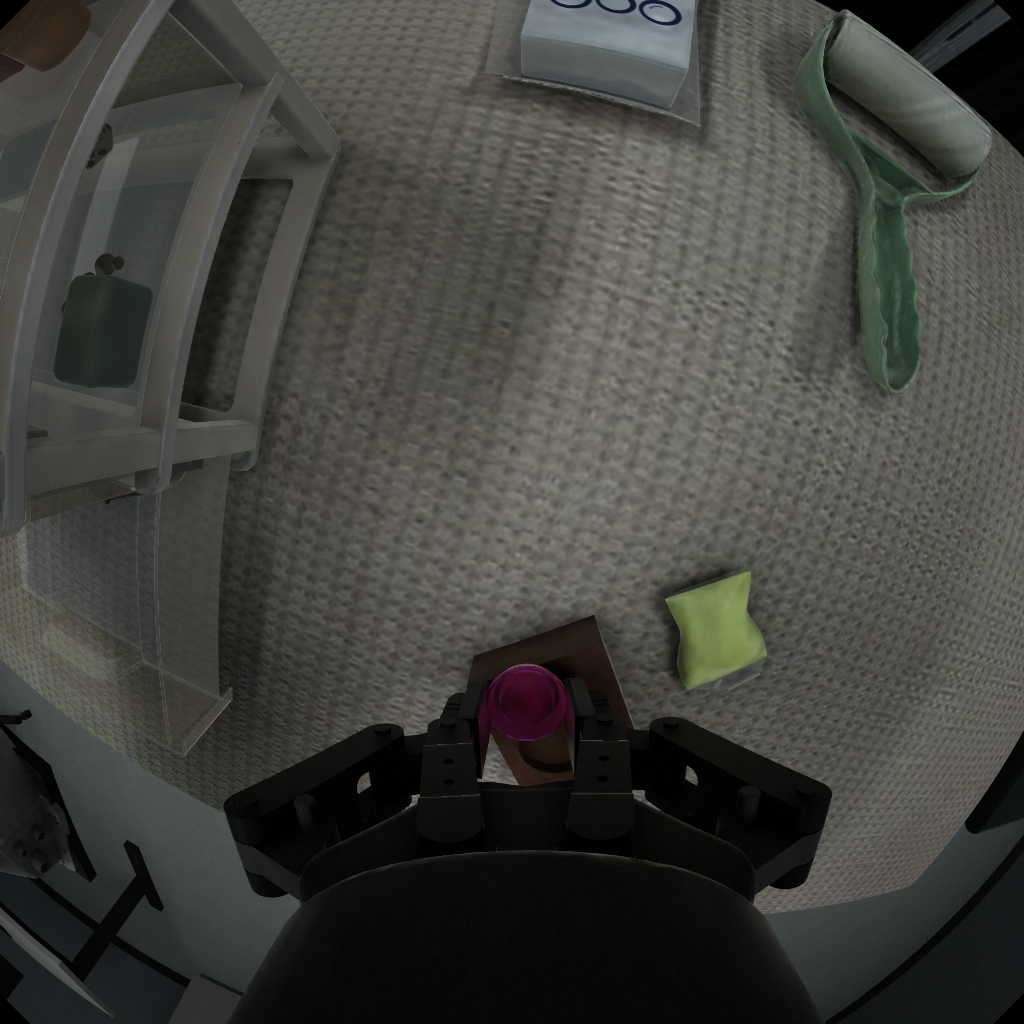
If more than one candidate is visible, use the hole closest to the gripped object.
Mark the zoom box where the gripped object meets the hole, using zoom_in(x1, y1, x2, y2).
zoom_in(270, 470, 640, 840)
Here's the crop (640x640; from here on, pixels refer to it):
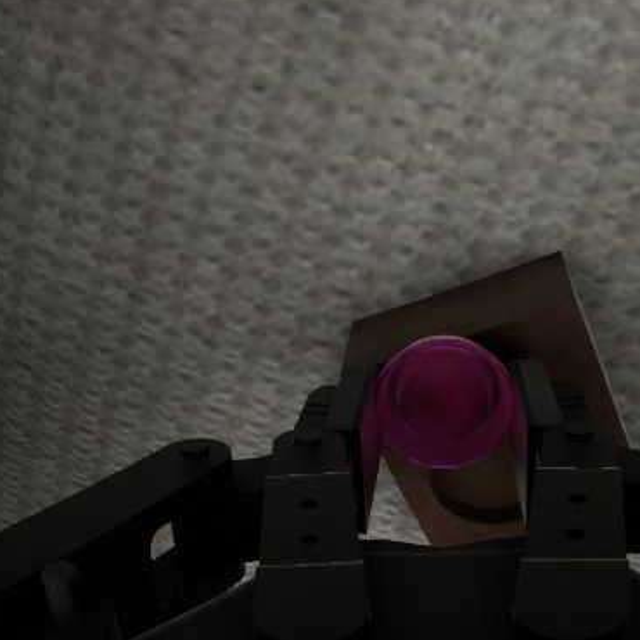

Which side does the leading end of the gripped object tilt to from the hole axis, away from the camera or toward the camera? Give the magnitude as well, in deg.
Away, 9°

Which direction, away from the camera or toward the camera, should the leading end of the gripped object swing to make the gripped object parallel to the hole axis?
Toward

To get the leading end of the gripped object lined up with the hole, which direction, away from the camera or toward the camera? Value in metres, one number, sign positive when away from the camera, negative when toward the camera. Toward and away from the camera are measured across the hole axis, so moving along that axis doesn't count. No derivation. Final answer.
+0.0314

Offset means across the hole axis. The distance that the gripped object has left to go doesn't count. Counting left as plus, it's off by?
11.3 mm

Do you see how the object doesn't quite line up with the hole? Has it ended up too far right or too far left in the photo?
It's ended up too far left.
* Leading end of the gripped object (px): (444, 387)
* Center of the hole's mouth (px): (496, 476)
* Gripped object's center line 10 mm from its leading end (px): (444, 406)
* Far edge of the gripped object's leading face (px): (446, 438)
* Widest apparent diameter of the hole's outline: 135 px
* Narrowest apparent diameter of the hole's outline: 100 px
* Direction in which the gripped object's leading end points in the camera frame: [0.03, -0.04, 1.00]
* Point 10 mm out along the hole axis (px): (498, 502)
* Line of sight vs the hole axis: 39°
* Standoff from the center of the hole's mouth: 0.0068 m
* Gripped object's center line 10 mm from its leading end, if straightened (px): (443, 412)
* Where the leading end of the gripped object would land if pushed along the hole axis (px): (444, 371)
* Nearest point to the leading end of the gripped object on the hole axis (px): (497, 493)
